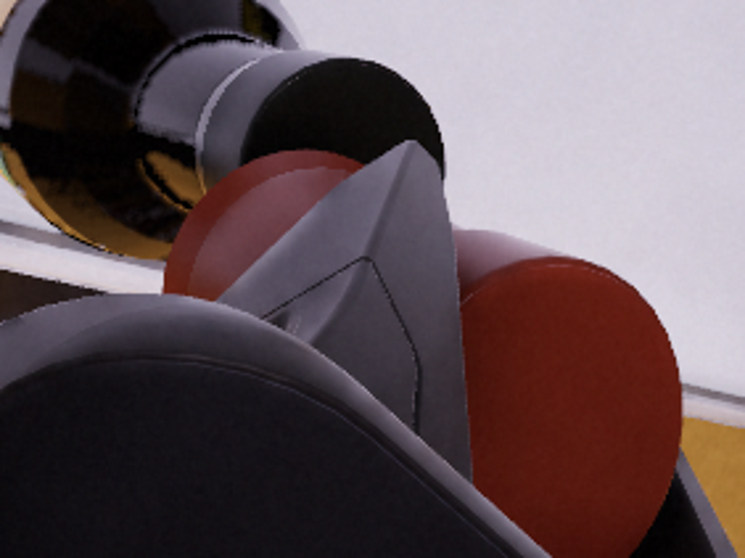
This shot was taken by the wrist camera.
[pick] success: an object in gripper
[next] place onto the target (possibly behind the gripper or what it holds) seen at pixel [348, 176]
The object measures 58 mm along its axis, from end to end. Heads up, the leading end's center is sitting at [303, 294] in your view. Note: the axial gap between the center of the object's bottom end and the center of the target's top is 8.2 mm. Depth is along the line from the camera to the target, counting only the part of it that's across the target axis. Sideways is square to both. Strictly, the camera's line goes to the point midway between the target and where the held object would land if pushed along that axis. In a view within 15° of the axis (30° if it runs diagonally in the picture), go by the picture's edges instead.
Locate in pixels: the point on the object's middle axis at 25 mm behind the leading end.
[386, 347]

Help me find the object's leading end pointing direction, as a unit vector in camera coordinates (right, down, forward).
[-0.50, -0.10, 0.86]

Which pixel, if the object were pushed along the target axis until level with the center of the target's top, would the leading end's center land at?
[279, 277]

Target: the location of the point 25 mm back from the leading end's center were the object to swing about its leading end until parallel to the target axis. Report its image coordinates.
[393, 355]

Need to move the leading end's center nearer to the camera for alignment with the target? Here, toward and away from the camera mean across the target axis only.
no

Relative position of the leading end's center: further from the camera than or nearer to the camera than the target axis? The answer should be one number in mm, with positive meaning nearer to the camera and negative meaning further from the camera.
1.6

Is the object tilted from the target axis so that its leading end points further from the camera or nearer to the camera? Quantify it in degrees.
further, 3°

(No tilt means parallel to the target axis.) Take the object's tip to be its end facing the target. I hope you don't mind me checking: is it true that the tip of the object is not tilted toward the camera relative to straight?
Yes

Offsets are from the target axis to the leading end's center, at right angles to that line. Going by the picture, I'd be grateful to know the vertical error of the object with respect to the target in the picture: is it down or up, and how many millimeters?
Down, 16.8 mm

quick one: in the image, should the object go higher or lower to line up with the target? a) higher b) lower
a

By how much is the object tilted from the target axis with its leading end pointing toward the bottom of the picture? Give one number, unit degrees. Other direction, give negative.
1

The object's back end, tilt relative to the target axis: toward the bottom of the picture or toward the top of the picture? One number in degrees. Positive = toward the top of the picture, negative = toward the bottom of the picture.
1

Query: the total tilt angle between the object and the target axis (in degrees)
3°
